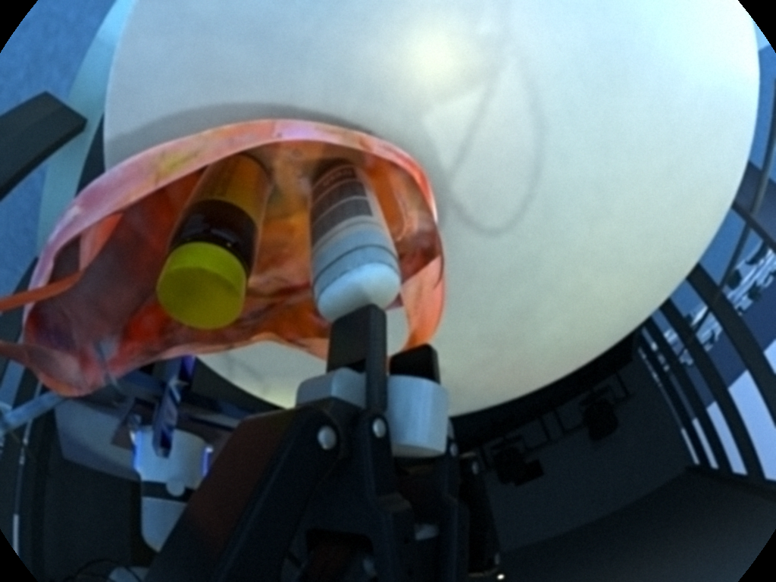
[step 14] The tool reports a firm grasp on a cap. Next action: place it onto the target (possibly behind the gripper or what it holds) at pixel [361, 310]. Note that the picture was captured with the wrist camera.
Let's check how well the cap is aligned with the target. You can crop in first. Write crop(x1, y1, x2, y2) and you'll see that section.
crop(270, 290, 480, 500)
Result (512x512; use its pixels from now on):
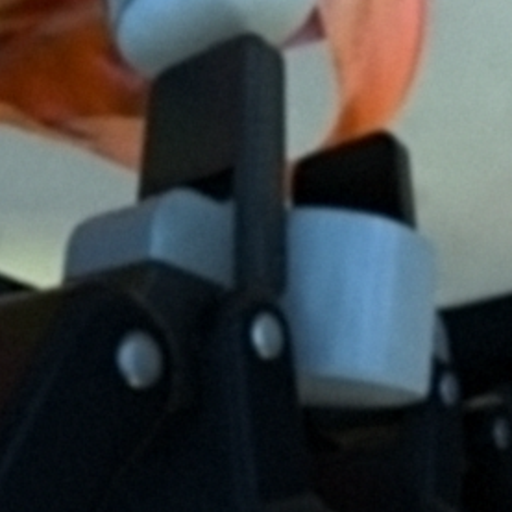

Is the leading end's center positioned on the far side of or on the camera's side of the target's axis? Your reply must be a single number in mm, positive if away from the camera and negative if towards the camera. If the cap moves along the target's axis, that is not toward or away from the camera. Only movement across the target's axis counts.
1.9

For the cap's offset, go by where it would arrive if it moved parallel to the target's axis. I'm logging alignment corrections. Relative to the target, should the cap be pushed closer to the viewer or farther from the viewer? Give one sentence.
It should be pushed closer to the viewer.

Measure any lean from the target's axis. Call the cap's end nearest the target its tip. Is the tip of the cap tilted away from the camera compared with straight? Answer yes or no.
no

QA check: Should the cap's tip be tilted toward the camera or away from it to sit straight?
The tip should be tilted 5.5° away from the camera.

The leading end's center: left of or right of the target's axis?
Right

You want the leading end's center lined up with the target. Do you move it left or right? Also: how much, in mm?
3.5 mm left
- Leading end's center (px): (288, 250)
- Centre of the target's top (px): (223, 49)
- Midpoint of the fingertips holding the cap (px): (285, 108)
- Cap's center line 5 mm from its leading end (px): (284, 282)
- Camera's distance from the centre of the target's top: 13.2 cm
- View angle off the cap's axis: 73.0°
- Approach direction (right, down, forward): [-0.20, -0.72, 0.66]
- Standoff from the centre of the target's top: 38.1 mm
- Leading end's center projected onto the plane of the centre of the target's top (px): (244, 52)
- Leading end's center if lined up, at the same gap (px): (264, 250)
